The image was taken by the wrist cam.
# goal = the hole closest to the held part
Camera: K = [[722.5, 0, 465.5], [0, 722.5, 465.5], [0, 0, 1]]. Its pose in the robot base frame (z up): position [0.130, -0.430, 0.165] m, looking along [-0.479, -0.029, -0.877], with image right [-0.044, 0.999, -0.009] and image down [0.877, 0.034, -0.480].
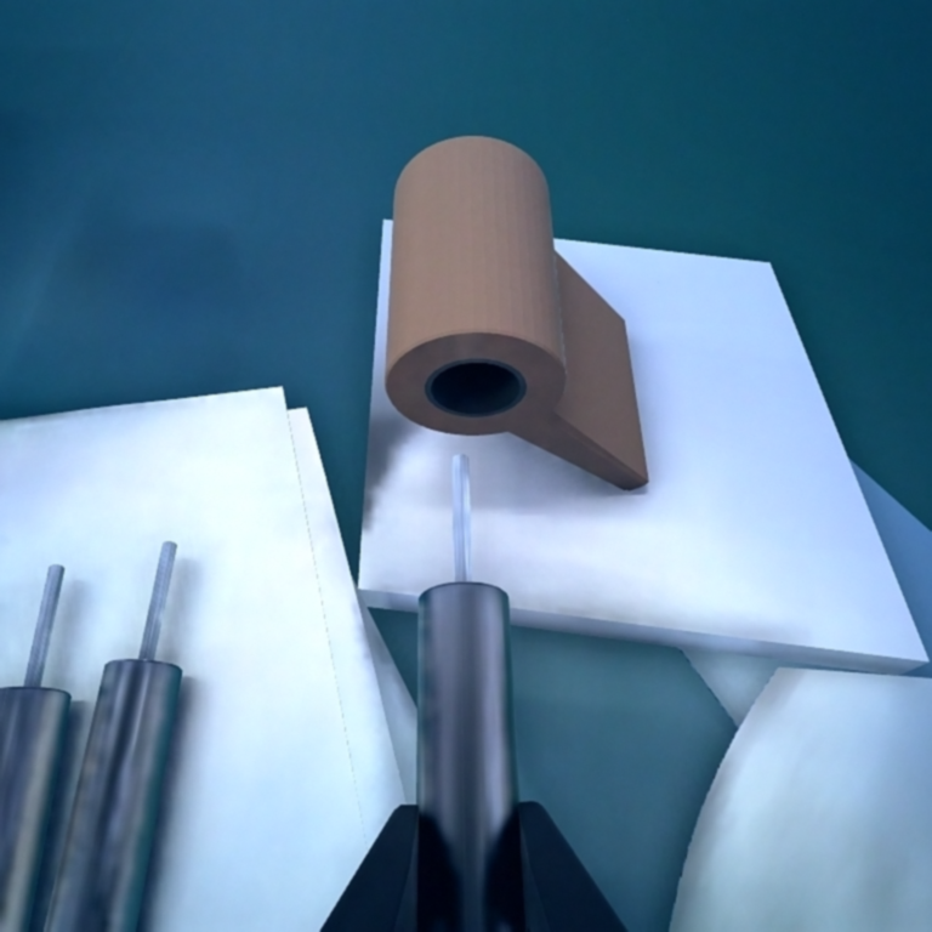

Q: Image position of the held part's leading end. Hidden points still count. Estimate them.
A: (460, 457)

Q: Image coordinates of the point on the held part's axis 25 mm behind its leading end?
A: (463, 588)

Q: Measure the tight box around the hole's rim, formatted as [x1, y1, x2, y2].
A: [431, 362, 520, 413]

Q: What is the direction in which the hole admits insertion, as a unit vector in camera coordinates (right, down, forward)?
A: [-0.01, -0.88, 0.48]

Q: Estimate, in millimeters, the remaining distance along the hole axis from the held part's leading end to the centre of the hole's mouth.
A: 11 mm

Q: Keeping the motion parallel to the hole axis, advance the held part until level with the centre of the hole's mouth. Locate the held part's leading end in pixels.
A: (459, 404)

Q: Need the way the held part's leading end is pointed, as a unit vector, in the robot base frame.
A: [-1.00, -0.07, -0.04]

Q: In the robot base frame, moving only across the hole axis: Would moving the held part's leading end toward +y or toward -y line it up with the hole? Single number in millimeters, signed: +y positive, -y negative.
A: +3

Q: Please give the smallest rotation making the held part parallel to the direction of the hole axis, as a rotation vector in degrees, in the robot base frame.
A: [0, 2, -1]

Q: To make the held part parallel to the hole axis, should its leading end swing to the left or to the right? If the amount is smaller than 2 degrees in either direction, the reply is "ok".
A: ok

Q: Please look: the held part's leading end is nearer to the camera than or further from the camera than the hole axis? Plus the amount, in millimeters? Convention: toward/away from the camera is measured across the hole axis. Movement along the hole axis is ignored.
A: 5 mm further

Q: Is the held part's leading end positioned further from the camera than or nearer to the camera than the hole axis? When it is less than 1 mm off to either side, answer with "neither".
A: Further

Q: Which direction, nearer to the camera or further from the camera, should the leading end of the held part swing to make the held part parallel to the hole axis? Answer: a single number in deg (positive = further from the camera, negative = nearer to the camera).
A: -2

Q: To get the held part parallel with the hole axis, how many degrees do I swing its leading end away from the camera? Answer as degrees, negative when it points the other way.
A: -2

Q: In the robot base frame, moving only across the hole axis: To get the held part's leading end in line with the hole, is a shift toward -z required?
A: No

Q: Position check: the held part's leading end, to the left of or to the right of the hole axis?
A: Left

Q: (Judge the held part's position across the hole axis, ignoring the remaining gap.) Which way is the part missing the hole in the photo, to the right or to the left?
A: It's missing it to the left.

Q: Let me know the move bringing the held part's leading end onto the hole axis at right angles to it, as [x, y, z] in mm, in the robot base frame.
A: [-0.2, 3.0, 4.9]
